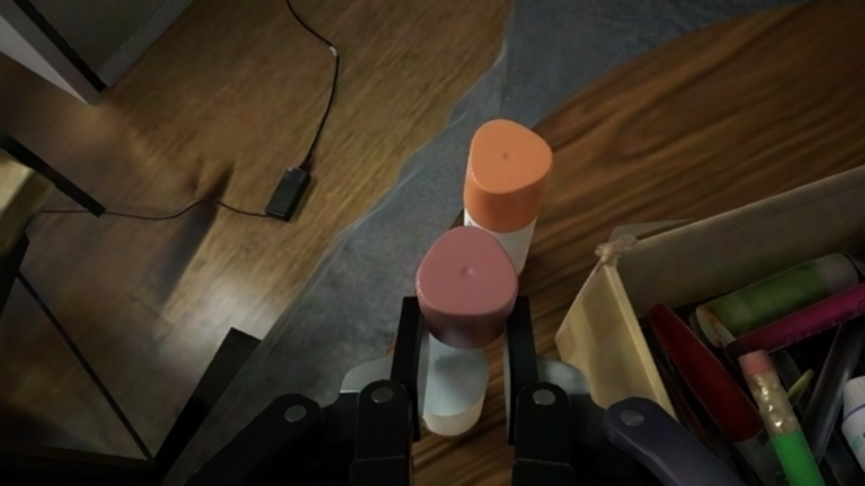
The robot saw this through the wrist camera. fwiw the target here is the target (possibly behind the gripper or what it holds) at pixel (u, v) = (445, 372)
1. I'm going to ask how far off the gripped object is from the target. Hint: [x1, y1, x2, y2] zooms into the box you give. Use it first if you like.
[260, 136, 610, 486]
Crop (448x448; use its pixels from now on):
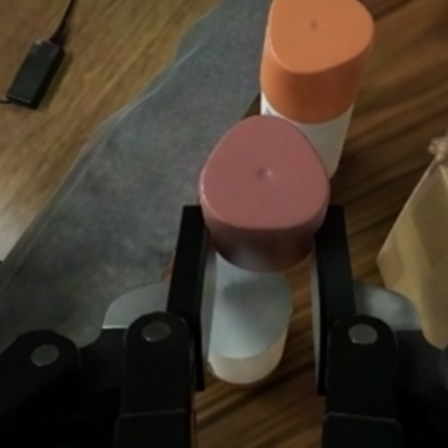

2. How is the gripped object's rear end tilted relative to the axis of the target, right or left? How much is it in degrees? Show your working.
Leading end at (263, 216)
20 mm back along its center line: (264, 182)
If it were straight, that would be at (264, 189)
The difference has a component of 0.4 px right
At about 4.77 px/mm, that's 0.4 / 4.77 = 0.1 mm
Its rear end leans asin(0.1 / 20) = 0° that way
Final answer: 0°

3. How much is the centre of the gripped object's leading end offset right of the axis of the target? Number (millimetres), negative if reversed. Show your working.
Leading end at (263, 216), target at (237, 302)
Gap along the axis ≈ 17.5 mm
Pushed straight on, it lands at (262, 235)
Its miss has a component of 26.5 px right
Scale that way ≈ 4.04 px/mm
Offset = 26.5 / 4.04 = 6.6 mm
Final answer: 6.6

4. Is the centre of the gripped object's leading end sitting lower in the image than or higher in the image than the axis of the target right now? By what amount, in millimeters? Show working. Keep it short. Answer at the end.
Leading end at (263, 216), target at (237, 302)
Gap along the axis ≈ 17.5 mm
Pushed straight on, it lands at (262, 235)
Its miss has a component of 66.5 px up in the image
Scale that way ≈ 3.99 px/mm
Offset = 66.5 / 3.99 = 16.7 mm
Final answer: 16.7 mm higher

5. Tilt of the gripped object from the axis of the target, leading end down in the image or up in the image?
Down

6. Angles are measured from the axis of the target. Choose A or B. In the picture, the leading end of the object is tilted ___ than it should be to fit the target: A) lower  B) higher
A

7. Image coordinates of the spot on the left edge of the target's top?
(182, 302)

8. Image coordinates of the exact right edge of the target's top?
(292, 301)

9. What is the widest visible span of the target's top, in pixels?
111

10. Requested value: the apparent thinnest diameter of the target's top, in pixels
109

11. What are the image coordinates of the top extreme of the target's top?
(236, 248)

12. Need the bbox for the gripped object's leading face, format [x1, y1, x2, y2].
[203, 161, 323, 273]

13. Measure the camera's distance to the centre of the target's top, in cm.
20.6 cm

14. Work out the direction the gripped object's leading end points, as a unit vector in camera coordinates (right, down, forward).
[0.04, 0.44, 0.90]
